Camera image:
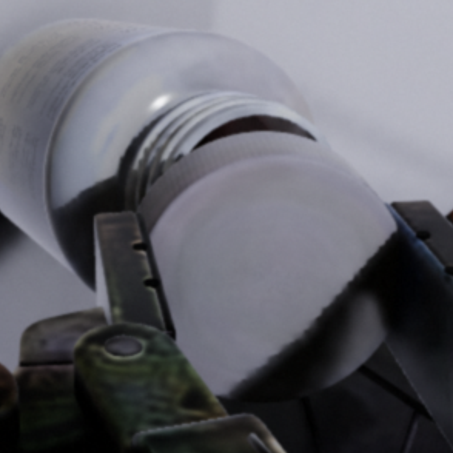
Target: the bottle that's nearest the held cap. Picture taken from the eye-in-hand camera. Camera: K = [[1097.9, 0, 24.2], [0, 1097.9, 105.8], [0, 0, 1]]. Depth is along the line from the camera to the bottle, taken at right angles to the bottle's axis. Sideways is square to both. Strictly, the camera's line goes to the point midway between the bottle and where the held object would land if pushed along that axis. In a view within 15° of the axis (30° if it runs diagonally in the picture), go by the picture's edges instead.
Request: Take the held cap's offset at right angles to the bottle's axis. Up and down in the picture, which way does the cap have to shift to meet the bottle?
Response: Up
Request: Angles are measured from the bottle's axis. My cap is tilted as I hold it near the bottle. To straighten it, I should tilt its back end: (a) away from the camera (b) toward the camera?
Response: a
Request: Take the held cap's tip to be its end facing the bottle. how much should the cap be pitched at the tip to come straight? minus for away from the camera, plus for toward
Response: +9°
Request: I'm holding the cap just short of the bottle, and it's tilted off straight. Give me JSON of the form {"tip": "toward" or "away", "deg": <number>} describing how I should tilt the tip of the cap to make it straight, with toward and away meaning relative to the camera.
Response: {"tip": "toward", "deg": 9}
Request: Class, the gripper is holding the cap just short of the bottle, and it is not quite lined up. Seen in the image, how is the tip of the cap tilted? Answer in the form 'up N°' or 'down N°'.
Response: up 15°
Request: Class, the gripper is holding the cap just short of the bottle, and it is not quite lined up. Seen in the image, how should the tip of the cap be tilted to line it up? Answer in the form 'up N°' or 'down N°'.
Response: down 15°
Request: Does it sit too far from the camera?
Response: No.
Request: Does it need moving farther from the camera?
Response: Yes.
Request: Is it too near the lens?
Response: Yes
